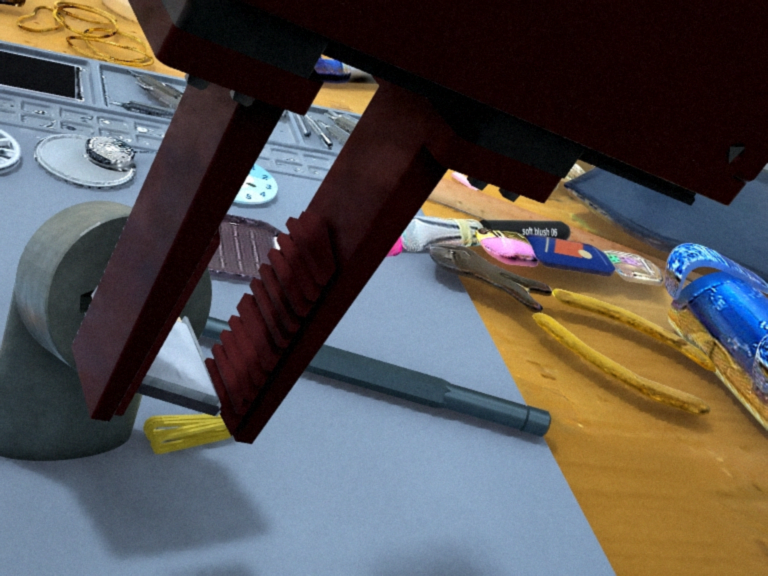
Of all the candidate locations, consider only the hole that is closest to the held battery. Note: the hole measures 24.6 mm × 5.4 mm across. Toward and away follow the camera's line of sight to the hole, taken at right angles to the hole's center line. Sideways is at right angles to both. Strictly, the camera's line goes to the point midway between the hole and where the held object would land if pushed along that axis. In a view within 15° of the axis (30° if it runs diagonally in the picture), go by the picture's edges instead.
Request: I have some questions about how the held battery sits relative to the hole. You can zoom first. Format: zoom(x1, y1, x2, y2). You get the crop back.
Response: zoom(10, 220, 230, 440)
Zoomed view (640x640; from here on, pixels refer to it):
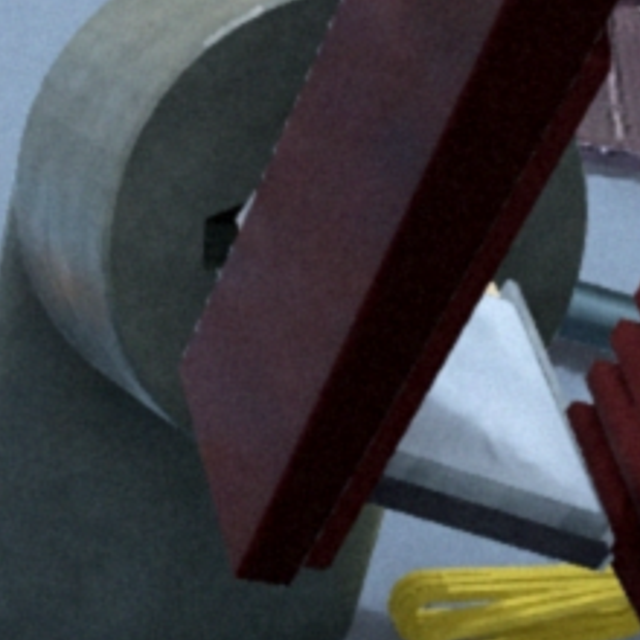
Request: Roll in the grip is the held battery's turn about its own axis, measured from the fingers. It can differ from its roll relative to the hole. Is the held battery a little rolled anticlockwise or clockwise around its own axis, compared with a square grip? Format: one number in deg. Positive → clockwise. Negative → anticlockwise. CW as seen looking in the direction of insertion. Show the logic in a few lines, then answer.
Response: Across its leading end, its midline runs from (368, 264) to (390, 233)
Square in the fingers, that would run from (370, 265) to (388, 232)
So it's rolled about 8° clockwise
Answer: +8
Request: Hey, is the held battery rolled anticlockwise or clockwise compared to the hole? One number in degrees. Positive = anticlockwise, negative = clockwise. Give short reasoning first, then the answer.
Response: Across its leading end, its midline runs from (368, 264) to (390, 233)
Matched to the hole, that would run from (375, 266) to (383, 232)
So it's rolled about 21° clockwise
Answer: -21
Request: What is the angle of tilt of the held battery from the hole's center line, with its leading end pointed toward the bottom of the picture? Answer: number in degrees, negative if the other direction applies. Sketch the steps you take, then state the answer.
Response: Leading end at (379, 249)
30 mm back along its center line: (478, 509)
If it were straight, that would be at (551, 340)
The difference has a component of 185.3 px toward the bottom of the picture
At about 14.7 px/mm, that's 185.3 / 14.7 = 12.6 mm
Its tail end leans asin(12.6 / 30) = 25° that way, so its leading end points toward the top of the picture
Answer: -25
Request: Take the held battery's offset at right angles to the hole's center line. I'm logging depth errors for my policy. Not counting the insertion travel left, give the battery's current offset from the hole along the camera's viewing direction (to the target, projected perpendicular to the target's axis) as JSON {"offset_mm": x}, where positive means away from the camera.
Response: {"offset_mm": -1.5}
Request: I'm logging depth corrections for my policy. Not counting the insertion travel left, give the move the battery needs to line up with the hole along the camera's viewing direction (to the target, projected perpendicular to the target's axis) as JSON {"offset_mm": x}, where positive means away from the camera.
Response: {"offset_mm": 1.5}
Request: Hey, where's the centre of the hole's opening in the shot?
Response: (358, 236)
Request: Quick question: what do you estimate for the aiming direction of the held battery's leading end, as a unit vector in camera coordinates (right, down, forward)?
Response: [-0.38, -0.59, 0.71]
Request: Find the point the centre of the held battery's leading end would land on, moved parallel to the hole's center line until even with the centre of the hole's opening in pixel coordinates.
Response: (341, 229)
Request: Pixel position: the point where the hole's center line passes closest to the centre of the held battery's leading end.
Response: (396, 256)
